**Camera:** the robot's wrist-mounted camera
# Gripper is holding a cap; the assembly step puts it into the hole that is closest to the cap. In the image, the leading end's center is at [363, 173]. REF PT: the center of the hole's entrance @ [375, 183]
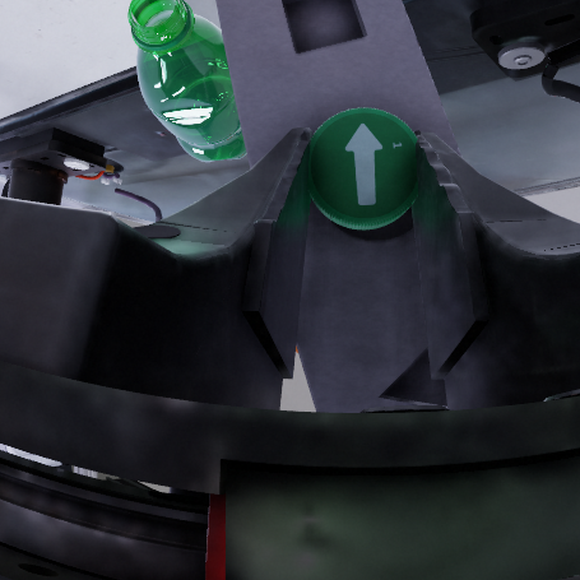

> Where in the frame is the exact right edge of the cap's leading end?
[420, 172]

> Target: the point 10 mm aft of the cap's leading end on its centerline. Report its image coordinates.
[364, 166]

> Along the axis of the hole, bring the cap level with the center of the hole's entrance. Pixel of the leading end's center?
[362, 187]

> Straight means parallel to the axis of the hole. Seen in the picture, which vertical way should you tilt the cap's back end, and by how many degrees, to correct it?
Up, 5.5°

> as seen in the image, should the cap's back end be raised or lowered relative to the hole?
it should be raised.

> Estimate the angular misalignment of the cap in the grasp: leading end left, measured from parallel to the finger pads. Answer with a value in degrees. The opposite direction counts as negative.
0.9

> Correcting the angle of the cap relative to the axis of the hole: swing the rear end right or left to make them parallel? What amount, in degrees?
Left, 0.5 degrees

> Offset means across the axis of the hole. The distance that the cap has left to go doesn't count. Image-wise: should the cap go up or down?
Up

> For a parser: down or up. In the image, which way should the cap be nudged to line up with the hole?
up
